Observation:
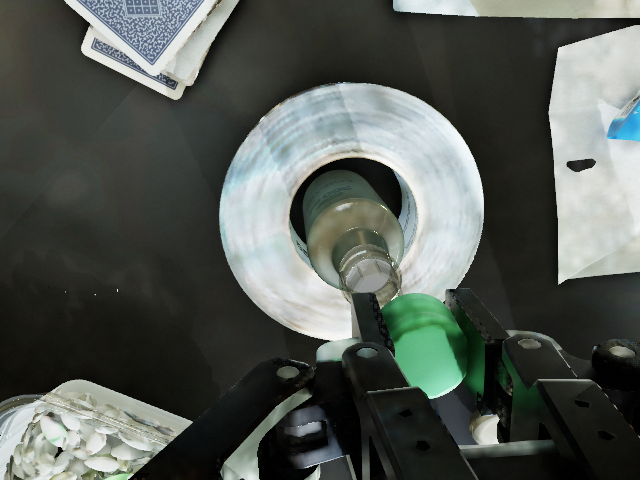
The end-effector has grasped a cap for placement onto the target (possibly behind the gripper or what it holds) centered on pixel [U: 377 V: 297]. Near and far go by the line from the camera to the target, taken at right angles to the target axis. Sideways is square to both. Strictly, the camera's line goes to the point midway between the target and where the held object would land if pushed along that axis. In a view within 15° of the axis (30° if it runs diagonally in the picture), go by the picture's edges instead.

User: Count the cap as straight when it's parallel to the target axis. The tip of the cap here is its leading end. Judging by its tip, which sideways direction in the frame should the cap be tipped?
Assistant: Left

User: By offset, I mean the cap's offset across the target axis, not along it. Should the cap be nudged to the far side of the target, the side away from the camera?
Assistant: Yes

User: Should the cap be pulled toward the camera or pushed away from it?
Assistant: pushed
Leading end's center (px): (412, 329)
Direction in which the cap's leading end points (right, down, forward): [-0.05, -0.33, 0.94]
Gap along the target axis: 38.6 mm
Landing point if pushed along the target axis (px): (389, 284)
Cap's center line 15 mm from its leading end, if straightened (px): (424, 353)
